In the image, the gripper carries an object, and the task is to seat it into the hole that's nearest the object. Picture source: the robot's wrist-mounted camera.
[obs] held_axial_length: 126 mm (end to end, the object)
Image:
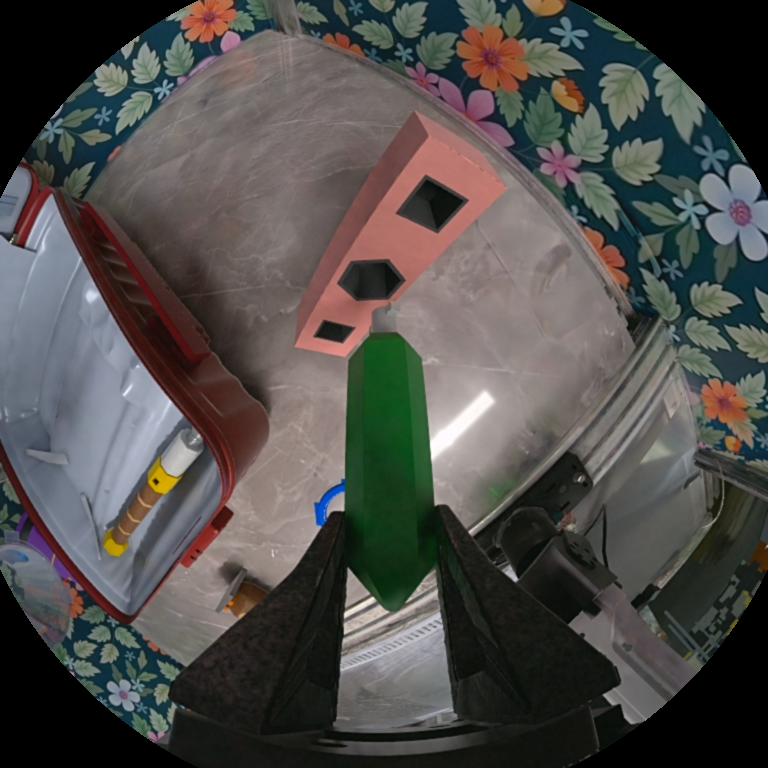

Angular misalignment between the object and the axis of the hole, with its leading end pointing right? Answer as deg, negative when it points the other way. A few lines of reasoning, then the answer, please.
Leading end at (383, 314)
50 mm back along its center line: (386, 409)
If it were straight, that would be at (389, 413)
The difference has a component of 2.6 px left
At about 2.48 px/mm, that's 2.6 / 2.48 = 1.0 mm
Its back end leans asin(1.0 / 50) = 1° that way, so its leading end points right
Answer: +1

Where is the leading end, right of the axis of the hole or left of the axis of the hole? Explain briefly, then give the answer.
Leading end at (383, 314), hole at (371, 281)
Gap along the axis ≈ 24.3 mm
Pushed straight in, it lands at (381, 278)
Its miss has a component of 10.5 px right
Scale that way ≈ 1.87 px/mm
Offset = 10.5 / 1.87 = 5.6 mm
Answer: right

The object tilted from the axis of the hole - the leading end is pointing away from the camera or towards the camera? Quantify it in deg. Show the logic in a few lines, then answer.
If it were straight, the object would be seen about 53° from end-on
It's seen about 48° from end-on
Its back end leans 53 - 48 = 5° towards the camera, so its leading end points away from the camera
Answer: 5° away

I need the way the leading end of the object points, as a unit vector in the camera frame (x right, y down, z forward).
[-0.02, -0.88, 0.48]

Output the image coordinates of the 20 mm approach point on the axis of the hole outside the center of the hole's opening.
(372, 310)

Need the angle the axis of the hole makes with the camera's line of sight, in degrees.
47
